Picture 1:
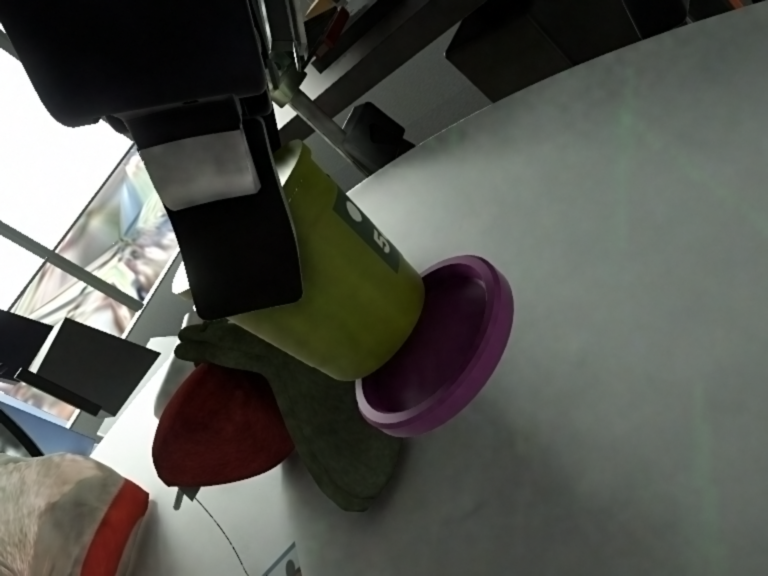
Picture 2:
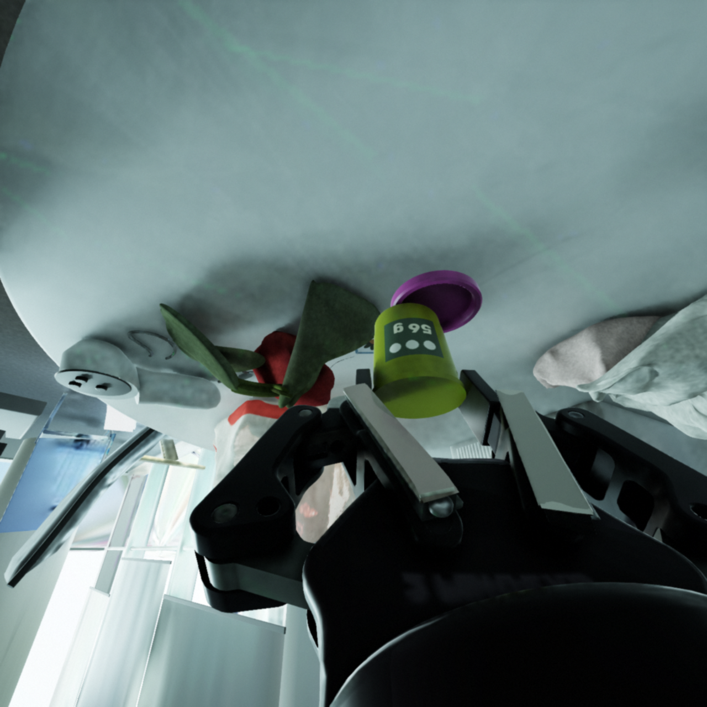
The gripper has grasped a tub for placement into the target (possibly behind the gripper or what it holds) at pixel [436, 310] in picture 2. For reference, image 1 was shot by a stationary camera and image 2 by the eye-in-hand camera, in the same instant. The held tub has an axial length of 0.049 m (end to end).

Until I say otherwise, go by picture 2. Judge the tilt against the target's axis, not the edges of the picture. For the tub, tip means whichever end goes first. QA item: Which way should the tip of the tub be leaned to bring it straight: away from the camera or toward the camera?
The tip should be leaned 3° toward the camera.
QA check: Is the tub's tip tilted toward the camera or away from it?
The tip is tilted 3° away from the camera.
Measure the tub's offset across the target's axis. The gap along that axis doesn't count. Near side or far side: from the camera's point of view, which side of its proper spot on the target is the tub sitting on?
Far side
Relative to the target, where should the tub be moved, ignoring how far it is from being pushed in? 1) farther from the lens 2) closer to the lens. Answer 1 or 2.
2
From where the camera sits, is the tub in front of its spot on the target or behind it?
behind
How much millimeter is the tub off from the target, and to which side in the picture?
17.7 mm to the left
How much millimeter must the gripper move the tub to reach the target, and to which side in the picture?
17.7 mm to the right
